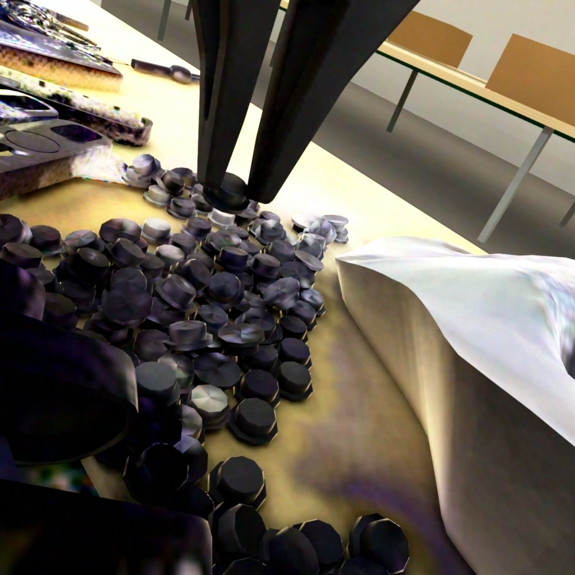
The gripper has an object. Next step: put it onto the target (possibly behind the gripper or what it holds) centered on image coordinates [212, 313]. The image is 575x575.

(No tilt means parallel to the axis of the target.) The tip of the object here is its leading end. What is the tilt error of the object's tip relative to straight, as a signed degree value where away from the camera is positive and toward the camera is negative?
+12°
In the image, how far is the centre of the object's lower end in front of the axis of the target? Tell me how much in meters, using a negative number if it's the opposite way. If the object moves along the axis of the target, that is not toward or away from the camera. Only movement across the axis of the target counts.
-0.0017
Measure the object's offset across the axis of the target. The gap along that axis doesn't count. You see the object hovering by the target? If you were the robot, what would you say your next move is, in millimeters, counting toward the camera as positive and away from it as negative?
+1.7 mm
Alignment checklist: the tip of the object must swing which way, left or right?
right
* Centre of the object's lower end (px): (224, 197)
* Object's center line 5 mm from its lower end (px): (231, 182)
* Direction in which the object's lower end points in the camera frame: [-0.41, 0.66, 0.63]
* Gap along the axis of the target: 0.0352 m
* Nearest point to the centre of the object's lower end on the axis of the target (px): (247, 208)
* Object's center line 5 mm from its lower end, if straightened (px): (230, 180)
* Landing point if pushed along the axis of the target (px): (192, 303)
